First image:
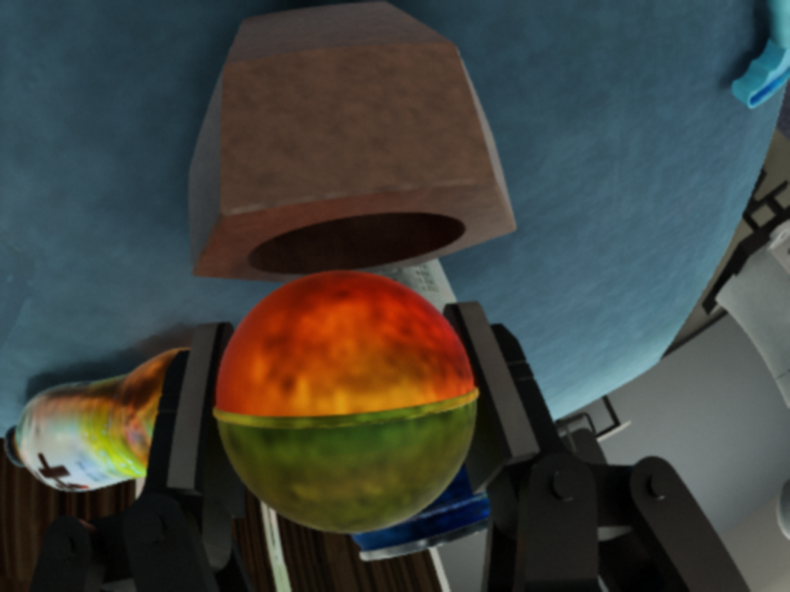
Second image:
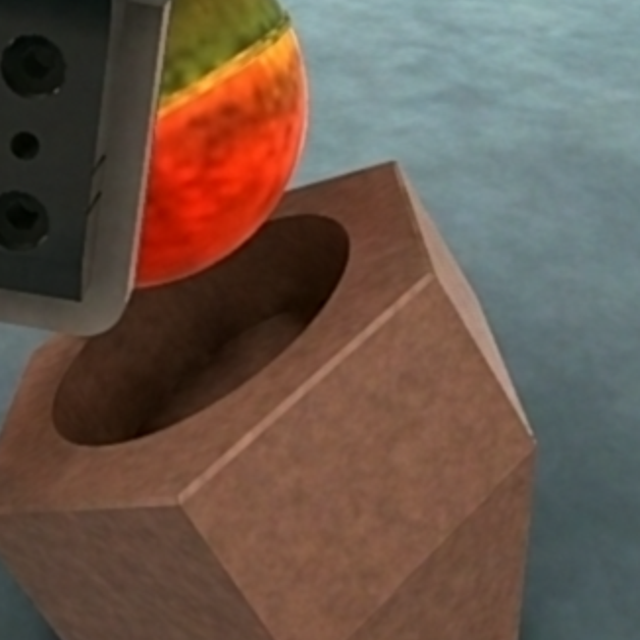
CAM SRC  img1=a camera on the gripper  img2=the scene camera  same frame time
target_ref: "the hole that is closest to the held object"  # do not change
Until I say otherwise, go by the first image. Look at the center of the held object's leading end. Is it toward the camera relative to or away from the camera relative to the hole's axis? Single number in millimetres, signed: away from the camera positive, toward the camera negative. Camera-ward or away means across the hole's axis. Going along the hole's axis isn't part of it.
-4.0

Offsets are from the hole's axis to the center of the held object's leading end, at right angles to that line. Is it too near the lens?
Yes

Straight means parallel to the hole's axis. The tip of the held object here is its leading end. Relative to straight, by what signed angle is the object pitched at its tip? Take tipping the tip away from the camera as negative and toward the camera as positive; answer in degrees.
-4.3°

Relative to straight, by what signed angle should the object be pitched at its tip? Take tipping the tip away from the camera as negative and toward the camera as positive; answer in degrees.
+4.3°

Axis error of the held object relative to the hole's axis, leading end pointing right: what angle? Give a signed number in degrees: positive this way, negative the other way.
4.7

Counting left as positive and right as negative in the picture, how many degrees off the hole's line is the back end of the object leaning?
4.7°

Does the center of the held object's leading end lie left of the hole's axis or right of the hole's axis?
left

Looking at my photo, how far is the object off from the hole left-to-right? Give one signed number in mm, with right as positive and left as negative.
-4.8 mm
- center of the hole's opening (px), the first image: (357, 250)
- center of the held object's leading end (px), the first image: (336, 274)
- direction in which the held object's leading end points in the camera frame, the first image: [-0.09, -0.98, 0.17]
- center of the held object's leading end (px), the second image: (205, 258)
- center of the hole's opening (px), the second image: (198, 319)
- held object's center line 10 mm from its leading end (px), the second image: (172, 194)
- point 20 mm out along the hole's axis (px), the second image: (118, 197)
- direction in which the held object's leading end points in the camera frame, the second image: [0.44, 0.88, 0.15]
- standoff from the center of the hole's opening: 5.2 mm
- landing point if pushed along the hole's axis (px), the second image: (225, 288)
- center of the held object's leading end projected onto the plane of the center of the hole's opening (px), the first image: (333, 249)

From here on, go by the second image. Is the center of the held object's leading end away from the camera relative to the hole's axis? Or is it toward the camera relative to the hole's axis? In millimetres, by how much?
away, 3.5 mm
